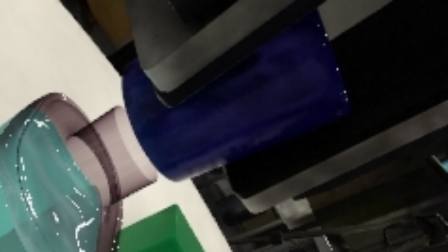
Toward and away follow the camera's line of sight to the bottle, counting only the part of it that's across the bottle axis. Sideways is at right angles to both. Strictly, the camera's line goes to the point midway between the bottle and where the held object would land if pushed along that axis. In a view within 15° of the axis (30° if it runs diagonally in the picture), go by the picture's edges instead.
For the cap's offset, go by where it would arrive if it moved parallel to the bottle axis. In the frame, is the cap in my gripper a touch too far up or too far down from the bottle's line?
up
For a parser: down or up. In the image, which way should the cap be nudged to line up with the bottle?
down
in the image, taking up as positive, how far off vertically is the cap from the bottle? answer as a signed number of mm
+1.4 mm
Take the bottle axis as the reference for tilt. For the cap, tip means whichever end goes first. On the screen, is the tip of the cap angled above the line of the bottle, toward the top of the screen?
Yes
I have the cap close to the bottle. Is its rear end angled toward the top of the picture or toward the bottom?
Bottom
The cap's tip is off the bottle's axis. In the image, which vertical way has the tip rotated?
Up
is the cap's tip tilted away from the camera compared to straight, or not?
yes
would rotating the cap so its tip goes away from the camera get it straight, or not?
no
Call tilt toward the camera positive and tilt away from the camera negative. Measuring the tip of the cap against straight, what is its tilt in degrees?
-9°
